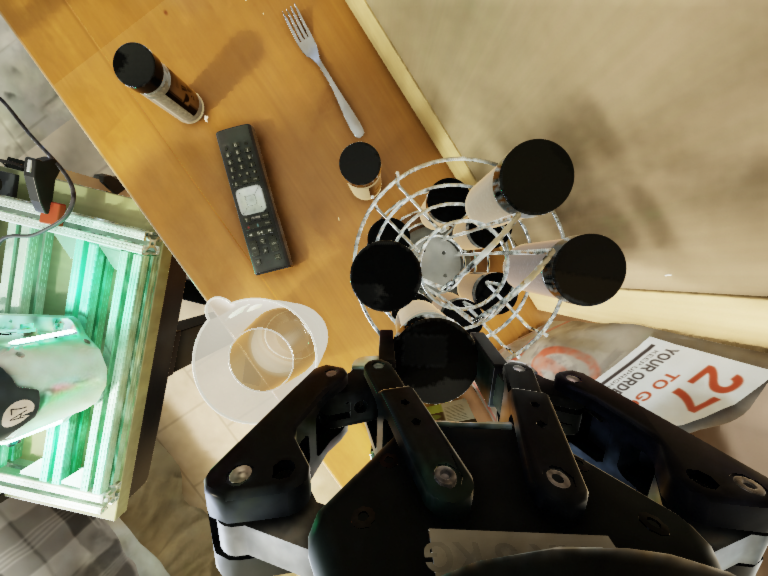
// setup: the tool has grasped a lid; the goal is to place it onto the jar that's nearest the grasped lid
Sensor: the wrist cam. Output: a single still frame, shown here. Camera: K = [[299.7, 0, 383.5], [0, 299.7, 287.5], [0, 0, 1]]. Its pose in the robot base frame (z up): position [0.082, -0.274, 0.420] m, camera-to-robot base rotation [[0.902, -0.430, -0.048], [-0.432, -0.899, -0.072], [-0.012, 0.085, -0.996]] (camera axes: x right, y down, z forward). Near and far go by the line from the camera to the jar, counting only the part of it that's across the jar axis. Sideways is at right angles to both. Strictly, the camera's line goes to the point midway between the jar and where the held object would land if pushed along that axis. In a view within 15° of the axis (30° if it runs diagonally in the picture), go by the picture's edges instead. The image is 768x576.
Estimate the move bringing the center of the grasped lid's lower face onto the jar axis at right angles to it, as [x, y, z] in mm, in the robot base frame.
[2.2, -6.1, 0.0]
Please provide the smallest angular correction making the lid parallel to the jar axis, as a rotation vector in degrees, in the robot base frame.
[0, 0, 0]
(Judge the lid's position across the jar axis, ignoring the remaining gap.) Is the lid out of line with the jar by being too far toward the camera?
Yes
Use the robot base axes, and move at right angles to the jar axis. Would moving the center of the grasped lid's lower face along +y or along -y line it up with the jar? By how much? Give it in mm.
6.1 mm -y
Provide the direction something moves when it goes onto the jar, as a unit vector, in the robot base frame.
[0.00, 0.00, -1.00]
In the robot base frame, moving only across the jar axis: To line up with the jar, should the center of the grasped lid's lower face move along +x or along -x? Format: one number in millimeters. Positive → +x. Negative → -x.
2.2
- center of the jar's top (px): [429, 342]
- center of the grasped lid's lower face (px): [431, 354]
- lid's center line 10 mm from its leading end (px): [434, 360]
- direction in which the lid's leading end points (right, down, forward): [0.02, -0.08, 1.00]
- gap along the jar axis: 41.3 mm
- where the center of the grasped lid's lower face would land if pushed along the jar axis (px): [422, 336]
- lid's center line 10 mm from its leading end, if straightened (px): [434, 360]
